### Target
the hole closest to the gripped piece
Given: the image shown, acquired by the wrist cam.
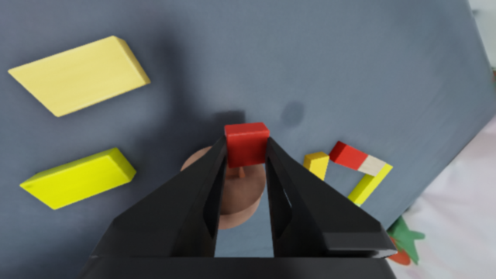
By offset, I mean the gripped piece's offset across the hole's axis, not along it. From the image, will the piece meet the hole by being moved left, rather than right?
Yes

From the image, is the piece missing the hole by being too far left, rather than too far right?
No

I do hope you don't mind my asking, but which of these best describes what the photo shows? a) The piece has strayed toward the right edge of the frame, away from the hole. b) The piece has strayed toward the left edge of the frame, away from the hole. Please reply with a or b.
a

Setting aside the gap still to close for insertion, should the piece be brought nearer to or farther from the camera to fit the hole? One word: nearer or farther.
nearer

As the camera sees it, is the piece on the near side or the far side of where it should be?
the far side

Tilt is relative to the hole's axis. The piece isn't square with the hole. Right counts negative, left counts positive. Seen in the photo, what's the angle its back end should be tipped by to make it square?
-6°

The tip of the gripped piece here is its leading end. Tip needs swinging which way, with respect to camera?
Away from the camera.

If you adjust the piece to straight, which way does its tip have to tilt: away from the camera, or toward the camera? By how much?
Away from the camera, 6 degrees

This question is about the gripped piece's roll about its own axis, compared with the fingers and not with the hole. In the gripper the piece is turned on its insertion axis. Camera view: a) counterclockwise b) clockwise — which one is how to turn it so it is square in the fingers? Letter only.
b
